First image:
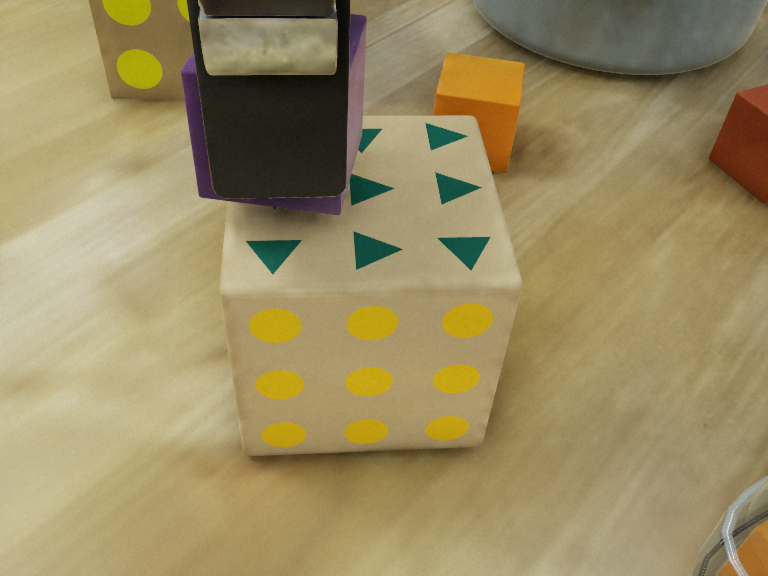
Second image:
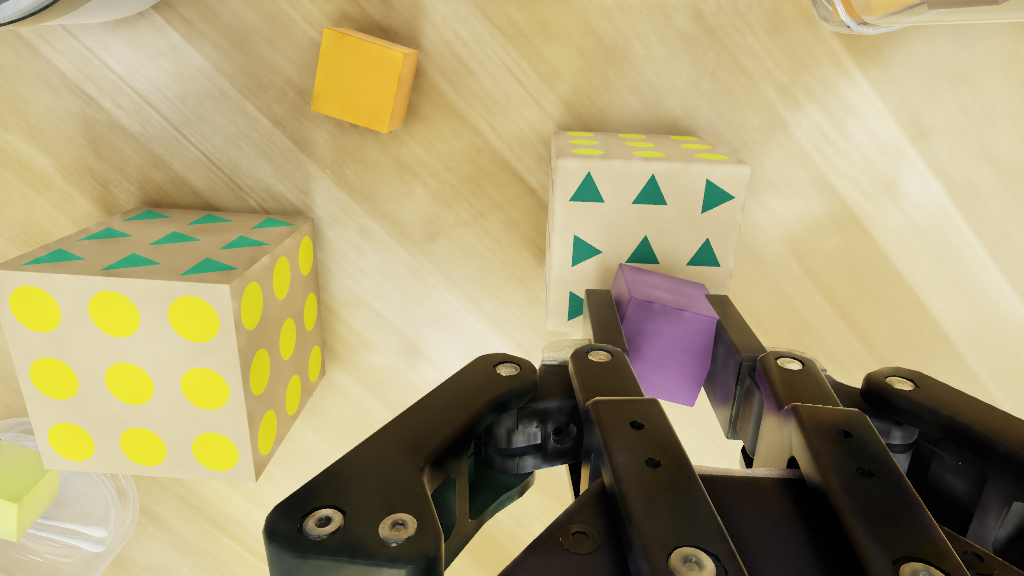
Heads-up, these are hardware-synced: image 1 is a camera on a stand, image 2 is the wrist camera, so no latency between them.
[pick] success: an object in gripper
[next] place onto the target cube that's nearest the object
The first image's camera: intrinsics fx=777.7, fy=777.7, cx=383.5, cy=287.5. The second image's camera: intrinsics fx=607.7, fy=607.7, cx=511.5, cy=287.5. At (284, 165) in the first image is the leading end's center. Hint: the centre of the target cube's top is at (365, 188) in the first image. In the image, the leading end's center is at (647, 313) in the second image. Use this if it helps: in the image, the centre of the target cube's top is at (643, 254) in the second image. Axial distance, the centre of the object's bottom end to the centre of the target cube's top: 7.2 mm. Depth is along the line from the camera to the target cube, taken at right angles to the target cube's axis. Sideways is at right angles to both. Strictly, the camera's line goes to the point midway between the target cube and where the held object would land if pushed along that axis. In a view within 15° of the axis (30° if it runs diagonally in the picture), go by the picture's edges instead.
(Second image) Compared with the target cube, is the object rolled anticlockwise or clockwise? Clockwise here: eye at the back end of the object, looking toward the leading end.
clockwise

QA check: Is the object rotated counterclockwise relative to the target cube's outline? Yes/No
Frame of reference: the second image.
No

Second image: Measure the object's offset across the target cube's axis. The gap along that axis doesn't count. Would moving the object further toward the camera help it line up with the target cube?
Yes

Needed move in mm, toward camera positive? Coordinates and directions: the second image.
14.5 mm

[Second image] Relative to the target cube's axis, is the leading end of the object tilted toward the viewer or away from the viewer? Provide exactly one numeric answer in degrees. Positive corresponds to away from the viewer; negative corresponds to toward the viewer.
1
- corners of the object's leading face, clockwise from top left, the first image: (236, 120), (362, 135), (340, 217), (198, 198)
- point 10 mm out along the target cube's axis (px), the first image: (366, 147)
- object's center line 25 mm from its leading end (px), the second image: (663, 354)
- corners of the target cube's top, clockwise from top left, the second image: (556, 157), (753, 165), (721, 340), (546, 332)
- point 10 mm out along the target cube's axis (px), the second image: (649, 265)
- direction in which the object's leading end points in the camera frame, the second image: [0.05, -0.37, 0.93]
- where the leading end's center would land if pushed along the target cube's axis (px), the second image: (643, 303)
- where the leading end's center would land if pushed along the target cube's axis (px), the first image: (286, 195)
